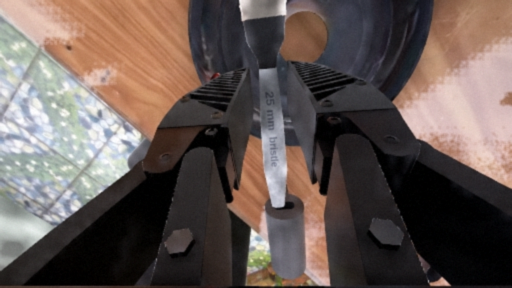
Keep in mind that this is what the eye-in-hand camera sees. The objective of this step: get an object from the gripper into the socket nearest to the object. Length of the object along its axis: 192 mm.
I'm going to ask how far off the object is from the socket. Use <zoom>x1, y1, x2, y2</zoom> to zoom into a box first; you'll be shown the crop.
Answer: <zoom>190, 140, 300, 250</zoom>
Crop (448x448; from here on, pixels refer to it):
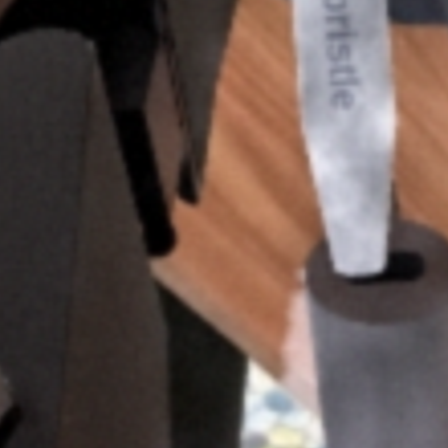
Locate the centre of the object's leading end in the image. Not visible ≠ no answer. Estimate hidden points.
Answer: (359, 262)
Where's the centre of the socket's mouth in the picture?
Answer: (382, 266)
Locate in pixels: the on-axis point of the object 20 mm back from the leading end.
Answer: (352, 170)
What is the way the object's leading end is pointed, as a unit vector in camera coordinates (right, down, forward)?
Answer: [0.11, 0.90, 0.43]
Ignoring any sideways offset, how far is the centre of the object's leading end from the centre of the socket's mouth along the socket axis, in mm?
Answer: 7.3 mm
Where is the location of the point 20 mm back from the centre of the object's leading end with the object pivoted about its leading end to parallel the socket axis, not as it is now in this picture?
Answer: (350, 168)
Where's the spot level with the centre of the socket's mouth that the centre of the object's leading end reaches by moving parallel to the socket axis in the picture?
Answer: (362, 294)
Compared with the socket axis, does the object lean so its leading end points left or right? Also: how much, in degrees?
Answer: 0.8° left
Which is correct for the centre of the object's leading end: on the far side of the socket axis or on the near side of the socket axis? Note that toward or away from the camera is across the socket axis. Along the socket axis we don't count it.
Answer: near side
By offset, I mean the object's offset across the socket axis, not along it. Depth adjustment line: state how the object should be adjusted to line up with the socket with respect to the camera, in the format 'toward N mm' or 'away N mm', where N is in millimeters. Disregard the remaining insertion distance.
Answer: away 7.2 mm
